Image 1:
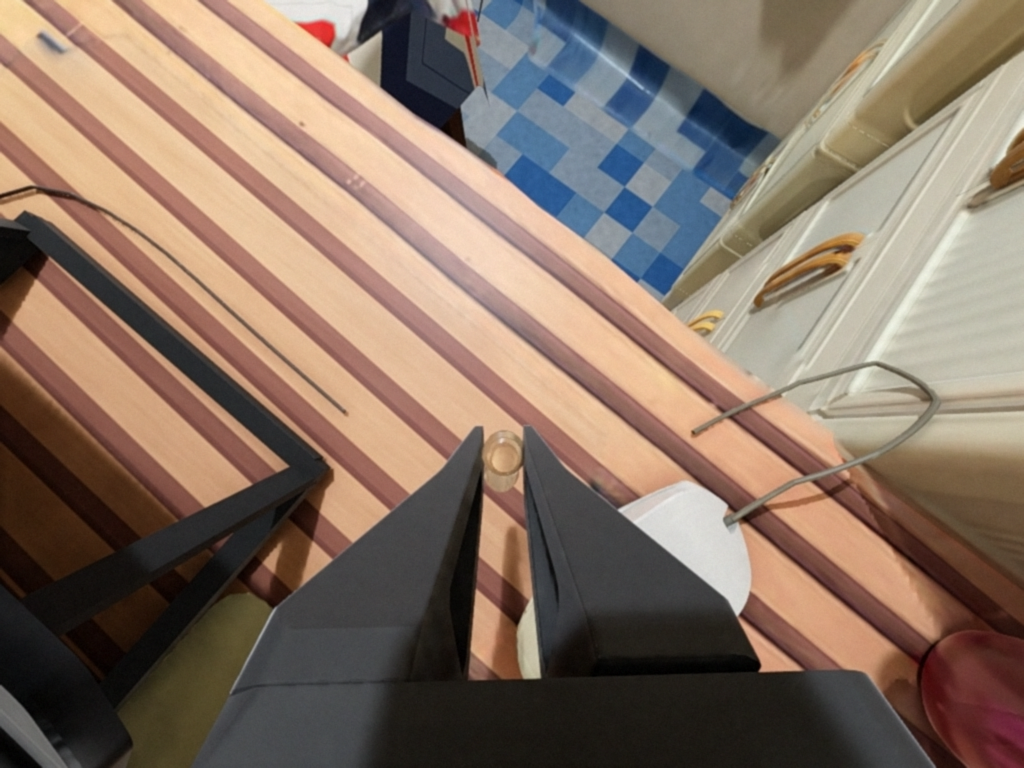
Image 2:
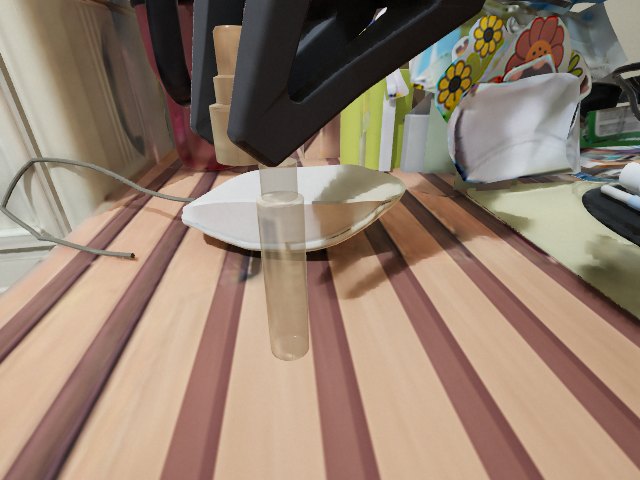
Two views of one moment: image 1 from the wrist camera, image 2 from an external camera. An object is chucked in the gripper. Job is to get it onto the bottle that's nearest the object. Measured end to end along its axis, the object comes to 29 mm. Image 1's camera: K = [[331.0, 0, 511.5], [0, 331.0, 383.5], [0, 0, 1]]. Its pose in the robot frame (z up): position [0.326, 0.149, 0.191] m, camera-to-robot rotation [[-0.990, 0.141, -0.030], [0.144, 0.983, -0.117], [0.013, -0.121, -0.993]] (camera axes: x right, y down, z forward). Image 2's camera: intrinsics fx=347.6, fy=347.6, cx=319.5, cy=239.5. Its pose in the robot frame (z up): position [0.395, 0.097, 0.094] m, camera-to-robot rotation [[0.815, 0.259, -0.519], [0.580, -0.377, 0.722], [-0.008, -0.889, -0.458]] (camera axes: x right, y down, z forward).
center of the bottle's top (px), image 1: [501, 477]
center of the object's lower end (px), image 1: [503, 449]
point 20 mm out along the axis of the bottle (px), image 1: [499, 487]
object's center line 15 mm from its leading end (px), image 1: [504, 454]
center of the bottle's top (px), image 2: [277, 161]
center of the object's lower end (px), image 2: [244, 159]
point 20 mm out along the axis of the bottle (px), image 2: [272, 81]
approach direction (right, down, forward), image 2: [0.01, 0.89, 0.46]
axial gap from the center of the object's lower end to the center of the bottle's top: 2 mm
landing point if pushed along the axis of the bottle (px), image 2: [245, 168]
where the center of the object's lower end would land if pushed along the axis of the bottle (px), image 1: [504, 449]
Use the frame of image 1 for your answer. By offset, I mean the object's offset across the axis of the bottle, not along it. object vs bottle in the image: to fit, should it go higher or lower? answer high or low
low
